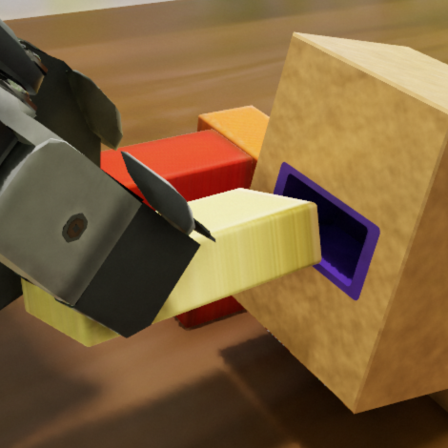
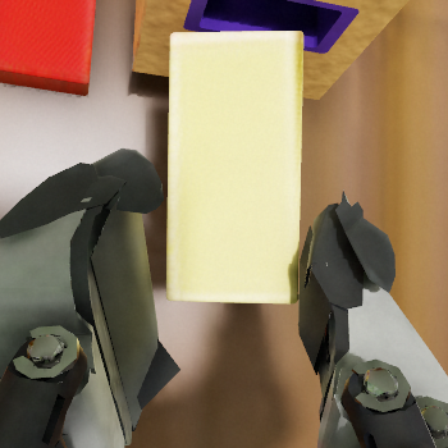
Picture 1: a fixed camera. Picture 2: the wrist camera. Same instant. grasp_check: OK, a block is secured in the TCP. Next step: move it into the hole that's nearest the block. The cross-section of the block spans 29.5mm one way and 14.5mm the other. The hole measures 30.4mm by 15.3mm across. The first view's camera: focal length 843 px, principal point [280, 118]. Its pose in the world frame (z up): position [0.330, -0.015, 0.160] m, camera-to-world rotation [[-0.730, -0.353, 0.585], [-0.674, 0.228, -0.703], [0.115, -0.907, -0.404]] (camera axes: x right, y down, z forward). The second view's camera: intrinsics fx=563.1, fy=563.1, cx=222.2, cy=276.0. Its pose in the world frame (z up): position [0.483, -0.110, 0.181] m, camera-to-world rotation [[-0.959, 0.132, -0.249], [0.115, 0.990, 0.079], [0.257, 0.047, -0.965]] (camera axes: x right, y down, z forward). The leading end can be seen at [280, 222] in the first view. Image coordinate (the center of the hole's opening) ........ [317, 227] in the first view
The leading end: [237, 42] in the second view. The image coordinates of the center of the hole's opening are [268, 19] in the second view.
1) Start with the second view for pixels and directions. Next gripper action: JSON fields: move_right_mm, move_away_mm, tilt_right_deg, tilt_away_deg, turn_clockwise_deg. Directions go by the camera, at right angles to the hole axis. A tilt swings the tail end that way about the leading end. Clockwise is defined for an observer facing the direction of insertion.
{"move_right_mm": 7.1, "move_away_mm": 0.1, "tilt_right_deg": 0, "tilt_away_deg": -11, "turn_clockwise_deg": 19}
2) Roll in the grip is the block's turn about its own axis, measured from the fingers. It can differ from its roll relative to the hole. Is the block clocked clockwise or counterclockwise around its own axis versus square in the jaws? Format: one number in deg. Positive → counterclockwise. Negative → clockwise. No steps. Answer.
3
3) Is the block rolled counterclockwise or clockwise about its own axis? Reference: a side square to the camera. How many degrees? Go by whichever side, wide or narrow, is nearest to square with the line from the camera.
counterclockwise, 4 deg
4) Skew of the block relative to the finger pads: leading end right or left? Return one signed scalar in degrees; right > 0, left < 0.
0
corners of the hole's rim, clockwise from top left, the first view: [288, 172], [368, 228], [349, 288], [273, 226]
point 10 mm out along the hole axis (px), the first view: [286, 229]
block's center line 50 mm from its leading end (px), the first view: [93, 281]
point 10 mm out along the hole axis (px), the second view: [268, 59]
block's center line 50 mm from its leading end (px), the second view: [233, 258]
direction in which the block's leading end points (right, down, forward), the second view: [0.02, -1.00, -0.03]
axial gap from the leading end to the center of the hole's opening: 6 mm
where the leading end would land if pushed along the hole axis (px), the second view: [238, 19]
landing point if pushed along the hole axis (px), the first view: [298, 221]
